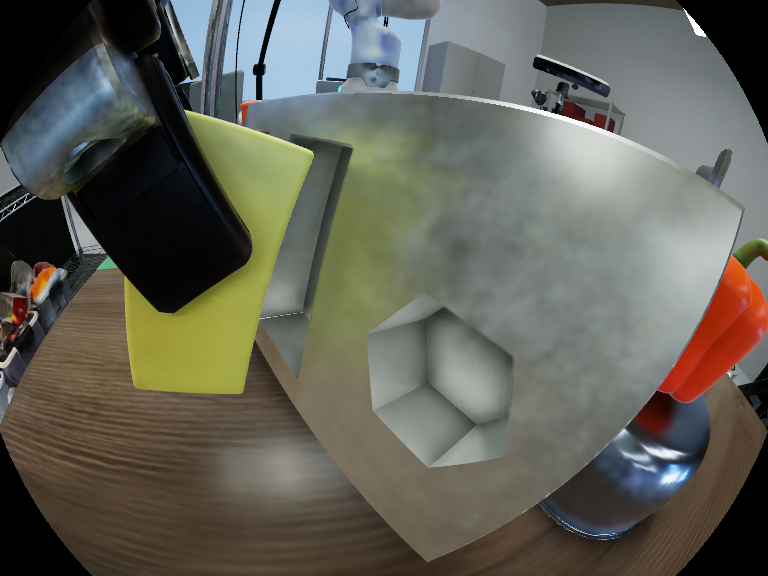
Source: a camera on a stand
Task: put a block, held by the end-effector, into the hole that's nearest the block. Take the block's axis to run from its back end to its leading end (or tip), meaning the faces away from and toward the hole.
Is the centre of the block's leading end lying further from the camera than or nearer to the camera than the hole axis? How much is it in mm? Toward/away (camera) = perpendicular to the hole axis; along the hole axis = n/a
1 mm further

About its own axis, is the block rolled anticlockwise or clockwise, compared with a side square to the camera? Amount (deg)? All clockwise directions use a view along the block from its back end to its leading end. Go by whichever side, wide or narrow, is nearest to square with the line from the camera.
24° clockwise

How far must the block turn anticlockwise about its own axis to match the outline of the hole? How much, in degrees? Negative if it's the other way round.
0

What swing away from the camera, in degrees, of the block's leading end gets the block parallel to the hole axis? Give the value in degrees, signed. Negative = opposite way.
+5

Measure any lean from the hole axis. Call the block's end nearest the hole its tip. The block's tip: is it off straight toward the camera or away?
Toward, by 5°.

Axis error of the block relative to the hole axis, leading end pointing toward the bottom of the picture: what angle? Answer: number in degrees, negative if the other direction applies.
+12

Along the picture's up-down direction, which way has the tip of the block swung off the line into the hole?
Downward

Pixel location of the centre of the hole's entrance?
(288, 256)

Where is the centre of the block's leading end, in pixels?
(256, 266)

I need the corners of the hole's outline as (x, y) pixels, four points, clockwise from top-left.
(291, 133), (354, 144), (298, 380), (258, 317)

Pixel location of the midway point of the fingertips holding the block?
(210, 244)

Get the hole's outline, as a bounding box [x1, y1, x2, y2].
[258, 133, 354, 380]

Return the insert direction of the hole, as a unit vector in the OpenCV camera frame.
[0.71, -0.09, 0.70]

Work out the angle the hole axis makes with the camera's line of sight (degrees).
64

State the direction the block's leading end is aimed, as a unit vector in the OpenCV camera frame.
[0.75, 0.12, 0.64]

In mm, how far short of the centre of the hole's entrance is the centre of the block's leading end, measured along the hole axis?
9 mm

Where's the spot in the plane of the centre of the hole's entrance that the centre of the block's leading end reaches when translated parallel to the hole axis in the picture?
(287, 264)
